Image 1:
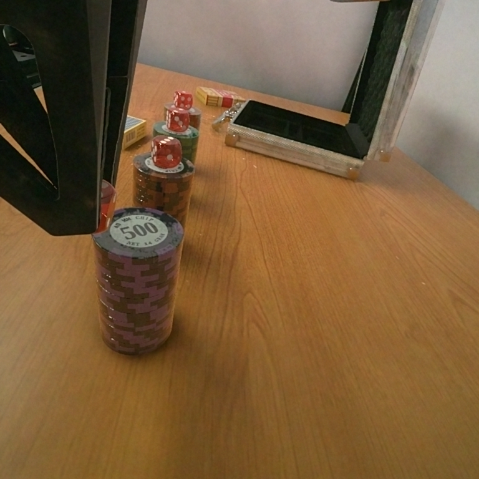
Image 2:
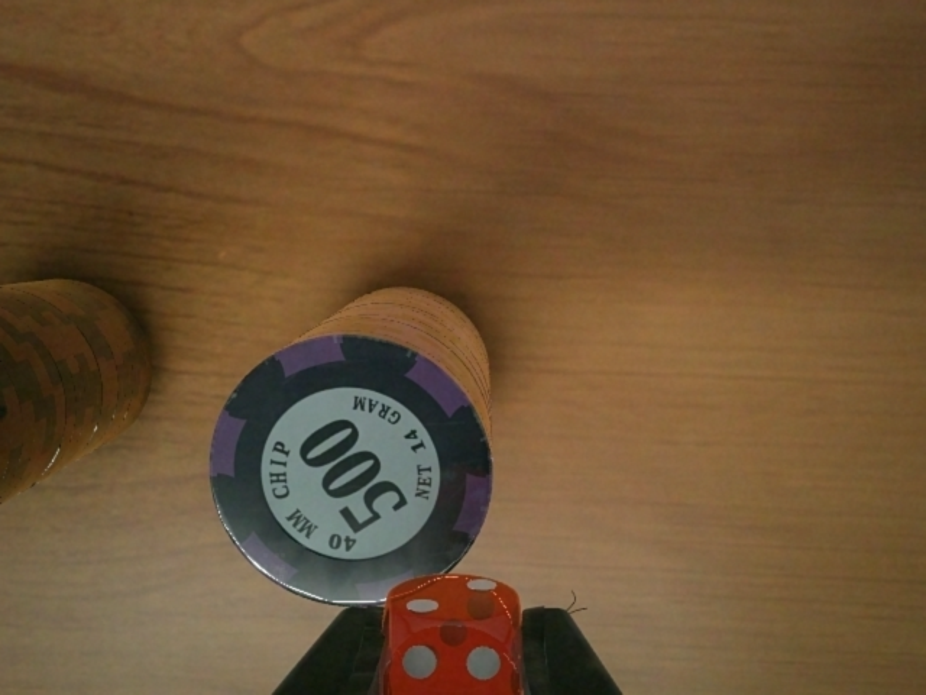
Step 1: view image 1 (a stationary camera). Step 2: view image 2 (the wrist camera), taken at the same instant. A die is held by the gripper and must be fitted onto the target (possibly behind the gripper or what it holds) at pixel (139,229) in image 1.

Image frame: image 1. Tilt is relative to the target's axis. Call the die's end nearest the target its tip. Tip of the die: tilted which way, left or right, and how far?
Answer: 6.1° to the left
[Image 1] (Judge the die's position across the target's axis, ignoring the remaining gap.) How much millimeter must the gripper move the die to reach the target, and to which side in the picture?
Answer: 19.9 mm to the right
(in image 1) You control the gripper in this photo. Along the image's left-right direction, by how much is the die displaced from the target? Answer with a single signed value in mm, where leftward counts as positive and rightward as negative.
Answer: +19.9 mm
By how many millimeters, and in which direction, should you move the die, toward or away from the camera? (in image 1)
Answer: 10.4 mm away from the camera
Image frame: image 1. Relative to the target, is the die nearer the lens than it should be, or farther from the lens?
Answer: Nearer
